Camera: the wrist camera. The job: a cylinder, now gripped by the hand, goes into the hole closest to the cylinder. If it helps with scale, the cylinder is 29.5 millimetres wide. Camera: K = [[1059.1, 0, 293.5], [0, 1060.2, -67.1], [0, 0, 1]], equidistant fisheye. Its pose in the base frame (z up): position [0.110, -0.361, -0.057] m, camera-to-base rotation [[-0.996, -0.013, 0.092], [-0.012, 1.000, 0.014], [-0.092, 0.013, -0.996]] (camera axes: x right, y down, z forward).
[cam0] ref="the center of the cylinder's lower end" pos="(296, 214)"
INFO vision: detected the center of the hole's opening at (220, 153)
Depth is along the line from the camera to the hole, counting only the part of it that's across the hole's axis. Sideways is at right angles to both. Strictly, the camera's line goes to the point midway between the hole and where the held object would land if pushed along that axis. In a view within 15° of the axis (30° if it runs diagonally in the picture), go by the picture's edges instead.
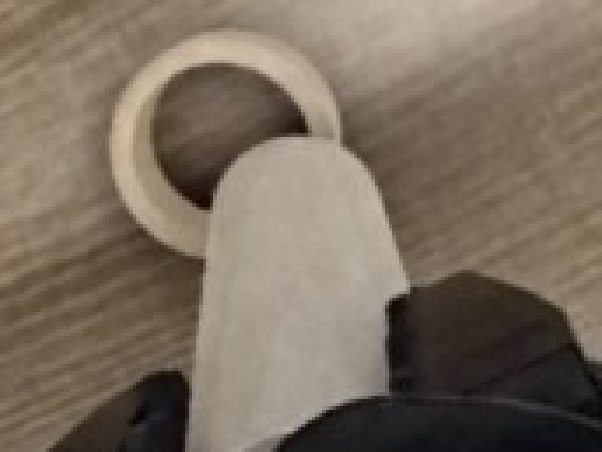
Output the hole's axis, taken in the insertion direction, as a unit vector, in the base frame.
[0.00, 0.00, -1.00]
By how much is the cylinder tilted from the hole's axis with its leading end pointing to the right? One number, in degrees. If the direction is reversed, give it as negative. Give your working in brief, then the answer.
Leading end at (296, 214)
50 mm back along its center line: (310, 349)
If it were straight, that would be at (262, 318)
The difference has a component of 57.7 px to the right
At about 7.64 px/mm, that's 57.7 / 7.64 = 7.6 mm
Its tail end leans asin(7.6 / 50) = 9° that way, so its leading end points to the left
Answer: -9
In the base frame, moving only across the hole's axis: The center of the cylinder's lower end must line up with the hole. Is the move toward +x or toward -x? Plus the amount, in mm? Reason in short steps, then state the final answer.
Move to the right ≈ -16.8 mm, along [-0.90, 0.43, 0.00]
Move further from the camera ≈ -3.0 mm, along [0.43, 0.90, 0.00]
x: -16.8 × -0.9 + -3.0 × 0.43 = 13.8 mm
Answer: 13.8 mm +x
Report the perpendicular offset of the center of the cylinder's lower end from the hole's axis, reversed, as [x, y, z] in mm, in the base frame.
[13.9, -10.0, 0.0]
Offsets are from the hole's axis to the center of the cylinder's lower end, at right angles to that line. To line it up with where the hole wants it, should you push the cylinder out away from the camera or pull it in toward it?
Pull in
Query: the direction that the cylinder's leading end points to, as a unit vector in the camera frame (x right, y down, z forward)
[-0.03, -0.10, 0.99]
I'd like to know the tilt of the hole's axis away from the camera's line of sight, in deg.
16
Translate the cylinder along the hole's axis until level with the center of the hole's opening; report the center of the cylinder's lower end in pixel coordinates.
(298, 210)
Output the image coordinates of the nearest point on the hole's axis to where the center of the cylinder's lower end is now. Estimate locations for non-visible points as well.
(218, 156)
